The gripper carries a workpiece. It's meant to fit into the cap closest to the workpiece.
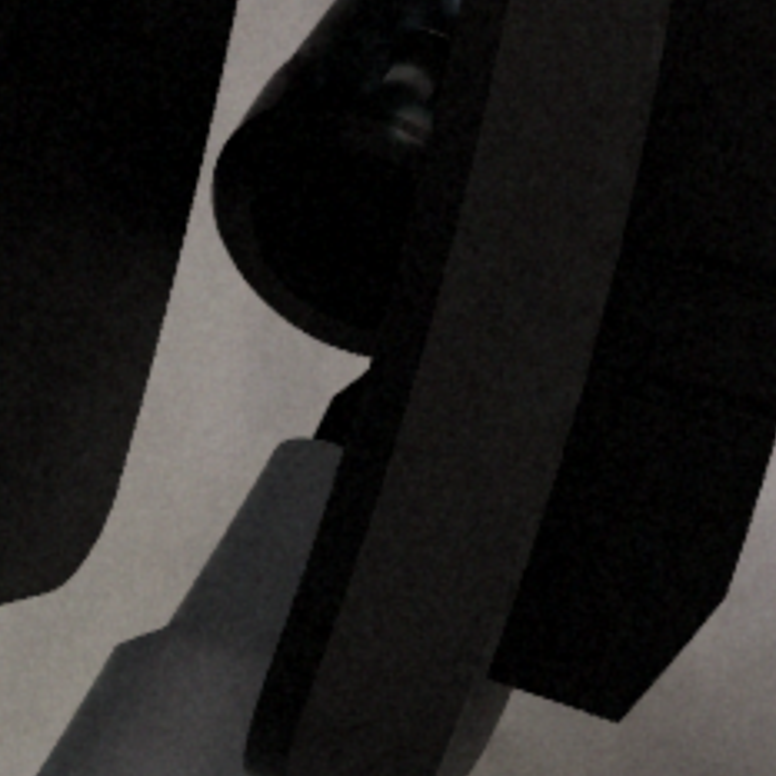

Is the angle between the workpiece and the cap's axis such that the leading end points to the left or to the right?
left
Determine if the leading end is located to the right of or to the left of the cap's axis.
right
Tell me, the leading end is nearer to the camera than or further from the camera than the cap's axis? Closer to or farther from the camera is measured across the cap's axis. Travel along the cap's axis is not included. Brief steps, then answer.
Leading end at [382, 375], cap at [355, 242]
Gap along the axis ≈ 1.1 mm
Pushed straight in, it lands at [389, 360]
Its miss has a component of 87.8 px further from the camera
Scale that way ≈ 13.5 px/mm
Offset = 87.8 / 13.5 = 6.5 mm
So: further
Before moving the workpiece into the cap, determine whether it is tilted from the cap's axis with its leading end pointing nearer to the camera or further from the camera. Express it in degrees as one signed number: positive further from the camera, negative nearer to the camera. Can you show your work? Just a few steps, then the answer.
Leading end at [382, 375]
20 mm back along its center line: [213, 713]
If it were straight, that would be at [209, 682]
The difference has a component of 28.8 px further from the camera
At about 10.1 px/mm, that's 28.8 / 10.1 = 2.9 mm
Its tail end leans asin(2.9 / 20) = 8° that way, so its leading end points nearer to the camera
So: -8
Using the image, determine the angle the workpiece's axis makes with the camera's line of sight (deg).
58°
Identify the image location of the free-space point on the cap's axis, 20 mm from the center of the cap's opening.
[174, 549]
